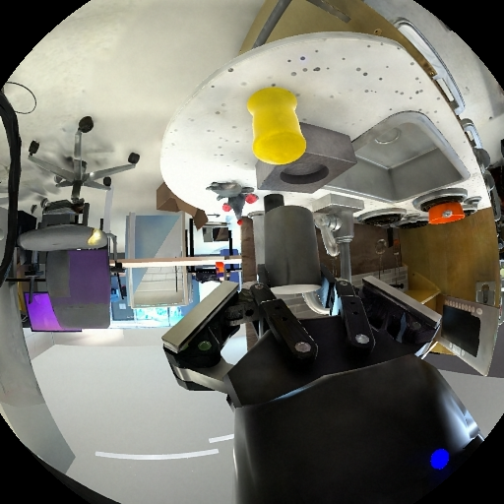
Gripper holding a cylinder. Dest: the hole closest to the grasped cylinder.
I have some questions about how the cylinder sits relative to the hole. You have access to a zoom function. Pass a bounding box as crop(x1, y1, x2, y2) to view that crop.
crop(210, 130, 390, 310)
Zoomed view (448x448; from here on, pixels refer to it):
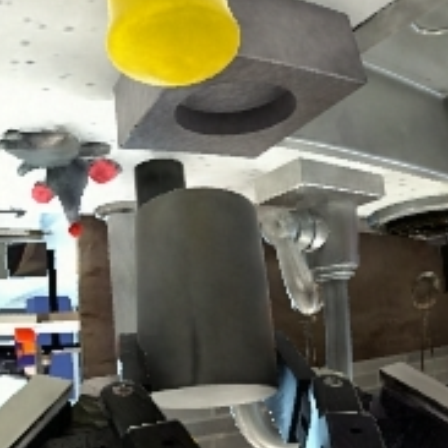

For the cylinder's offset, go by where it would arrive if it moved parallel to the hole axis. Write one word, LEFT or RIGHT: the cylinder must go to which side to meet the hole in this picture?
RIGHT

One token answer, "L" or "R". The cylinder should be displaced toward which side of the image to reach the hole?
R

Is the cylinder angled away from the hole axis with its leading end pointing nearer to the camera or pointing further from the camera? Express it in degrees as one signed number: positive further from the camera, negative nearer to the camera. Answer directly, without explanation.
15

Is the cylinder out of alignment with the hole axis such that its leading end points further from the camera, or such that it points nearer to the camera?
Further

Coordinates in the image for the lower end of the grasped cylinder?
(195, 219)

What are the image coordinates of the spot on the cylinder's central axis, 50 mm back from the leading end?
(207, 361)

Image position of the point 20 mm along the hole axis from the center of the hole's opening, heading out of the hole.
(243, 161)

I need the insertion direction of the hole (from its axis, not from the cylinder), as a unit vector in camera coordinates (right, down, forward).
[-0.06, -0.99, 0.09]

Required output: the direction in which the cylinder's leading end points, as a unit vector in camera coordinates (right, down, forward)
[-0.01, -0.94, 0.35]

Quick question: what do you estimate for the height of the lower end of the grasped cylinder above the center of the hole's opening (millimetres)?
40 mm

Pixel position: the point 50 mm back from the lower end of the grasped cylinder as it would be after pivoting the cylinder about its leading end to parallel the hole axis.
(207, 365)

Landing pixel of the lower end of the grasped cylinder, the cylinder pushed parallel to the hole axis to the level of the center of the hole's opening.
(183, 116)

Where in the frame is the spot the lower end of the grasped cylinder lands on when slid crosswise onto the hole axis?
(250, 215)
